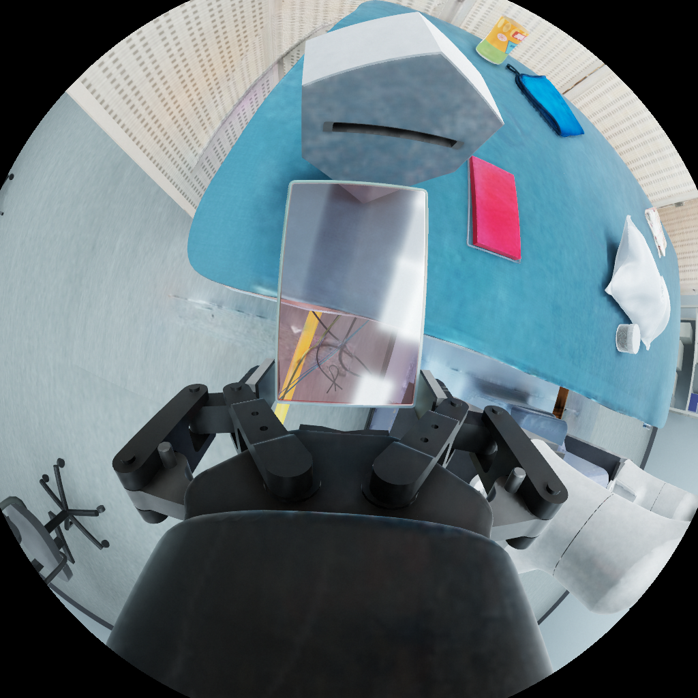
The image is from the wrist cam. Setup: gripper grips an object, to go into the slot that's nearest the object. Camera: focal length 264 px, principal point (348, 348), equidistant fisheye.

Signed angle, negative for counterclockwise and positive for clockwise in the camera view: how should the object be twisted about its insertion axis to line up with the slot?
9°
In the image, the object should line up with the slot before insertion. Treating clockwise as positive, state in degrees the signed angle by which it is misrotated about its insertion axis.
-9°
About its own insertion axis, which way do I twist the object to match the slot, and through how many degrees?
Clockwise, through 9 degrees.
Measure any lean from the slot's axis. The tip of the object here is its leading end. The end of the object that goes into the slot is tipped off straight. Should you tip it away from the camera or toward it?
away
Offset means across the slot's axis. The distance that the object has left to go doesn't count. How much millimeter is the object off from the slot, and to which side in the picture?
26.0 mm to the left
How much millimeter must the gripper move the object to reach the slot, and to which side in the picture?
26.0 mm to the right
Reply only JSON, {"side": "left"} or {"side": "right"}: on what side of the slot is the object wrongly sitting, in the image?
{"side": "left"}
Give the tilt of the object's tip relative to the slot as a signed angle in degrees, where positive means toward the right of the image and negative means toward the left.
+7°
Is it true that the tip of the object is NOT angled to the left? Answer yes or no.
yes
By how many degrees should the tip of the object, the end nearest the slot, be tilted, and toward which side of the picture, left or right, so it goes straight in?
7° to the left
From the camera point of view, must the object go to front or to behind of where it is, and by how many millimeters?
To behind, 4.5 mm
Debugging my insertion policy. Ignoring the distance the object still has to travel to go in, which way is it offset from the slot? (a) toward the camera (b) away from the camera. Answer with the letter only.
a
